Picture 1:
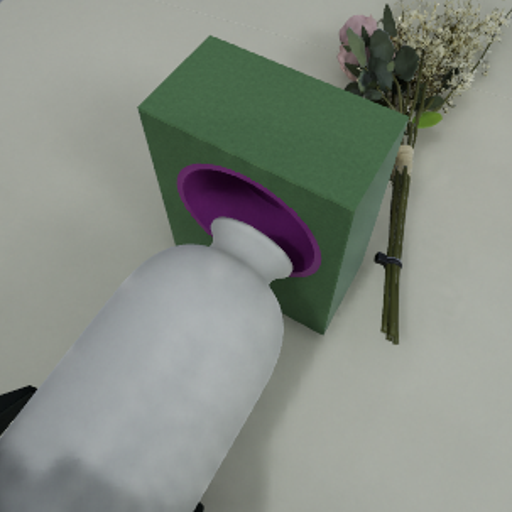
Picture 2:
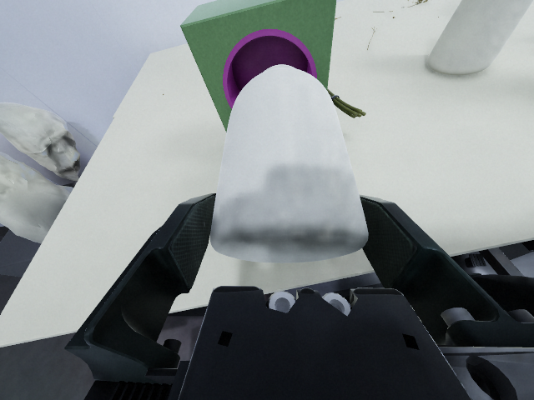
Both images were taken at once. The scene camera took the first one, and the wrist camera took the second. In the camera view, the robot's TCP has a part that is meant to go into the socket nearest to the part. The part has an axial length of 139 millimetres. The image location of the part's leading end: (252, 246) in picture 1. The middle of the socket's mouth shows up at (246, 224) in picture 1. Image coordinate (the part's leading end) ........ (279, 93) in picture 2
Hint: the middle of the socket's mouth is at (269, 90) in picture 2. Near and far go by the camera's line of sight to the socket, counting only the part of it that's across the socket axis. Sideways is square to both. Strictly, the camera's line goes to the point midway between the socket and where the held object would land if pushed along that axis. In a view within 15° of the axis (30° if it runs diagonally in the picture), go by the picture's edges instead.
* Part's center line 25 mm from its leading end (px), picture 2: (280, 111)
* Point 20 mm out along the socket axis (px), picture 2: (269, 102)
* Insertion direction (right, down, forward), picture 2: [0.01, -0.84, 0.54]
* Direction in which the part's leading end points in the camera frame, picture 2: [0.01, -0.88, 0.47]
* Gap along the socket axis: 9.2 mm
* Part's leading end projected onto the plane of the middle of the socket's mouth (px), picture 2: (279, 88)
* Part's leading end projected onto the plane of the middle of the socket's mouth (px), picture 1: (262, 232)
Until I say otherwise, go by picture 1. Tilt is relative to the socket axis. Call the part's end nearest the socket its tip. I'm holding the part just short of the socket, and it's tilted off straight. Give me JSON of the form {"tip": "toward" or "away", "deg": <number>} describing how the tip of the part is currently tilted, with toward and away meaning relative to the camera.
{"tip": "toward", "deg": 5}
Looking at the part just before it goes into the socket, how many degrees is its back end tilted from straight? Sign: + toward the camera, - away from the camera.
-5°
